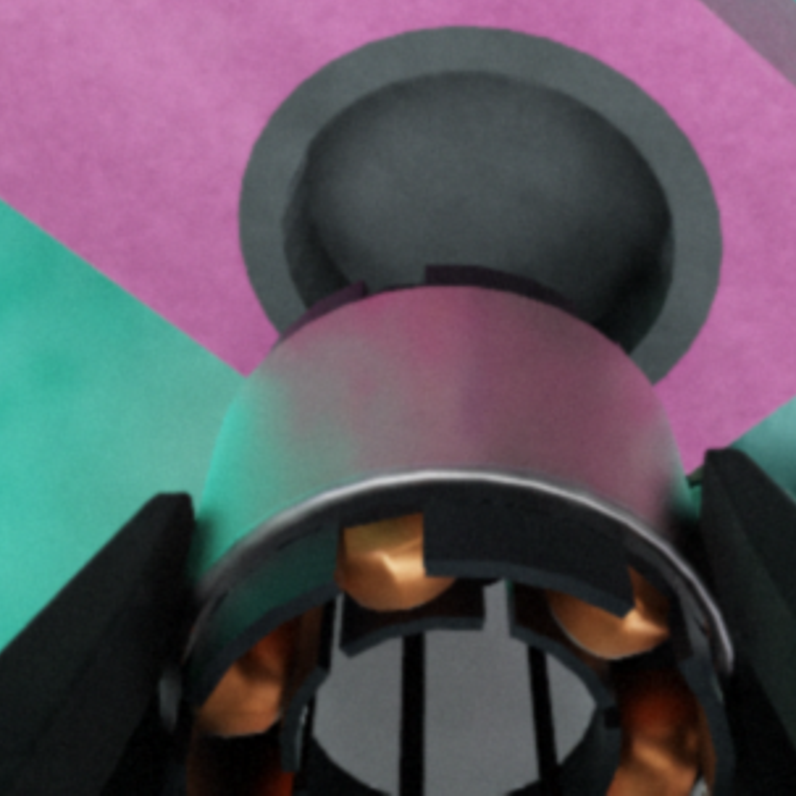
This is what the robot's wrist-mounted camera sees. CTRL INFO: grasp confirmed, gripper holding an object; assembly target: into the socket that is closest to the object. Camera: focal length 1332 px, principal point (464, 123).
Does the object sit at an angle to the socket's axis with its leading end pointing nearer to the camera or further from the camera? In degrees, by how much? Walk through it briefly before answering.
Leading end at (445, 443)
30 mm back along its center line: (449, 670)
If it were straight, that would be at (397, 694)
The difference has a component of 29.7 px nearer to the camera
At about 8.53 px/mm, that's 29.7 / 8.53 = 3.5 mm
Its back end leans asin(3.5 / 30) = 7° that way, so its leading end points further from the camera
So: 7° further
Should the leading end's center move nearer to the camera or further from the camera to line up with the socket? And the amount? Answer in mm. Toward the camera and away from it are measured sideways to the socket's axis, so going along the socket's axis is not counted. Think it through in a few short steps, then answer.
Leading end at (445, 443), socket at (475, 249)
Gap along the axis ≈ 34.9 mm
Pushed straight in, it lands at (481, 253)
Its miss has a component of 2.5 px further from the camera
Scale that way ≈ 6.79 px/mm
Offset = 2.5 / 6.79 = 0.4 mm
So: 0.4 mm nearer
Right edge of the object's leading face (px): (643, 468)
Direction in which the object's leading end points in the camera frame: [-0.02, -0.38, 0.93]
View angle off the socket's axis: 34°
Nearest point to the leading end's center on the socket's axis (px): (438, 439)
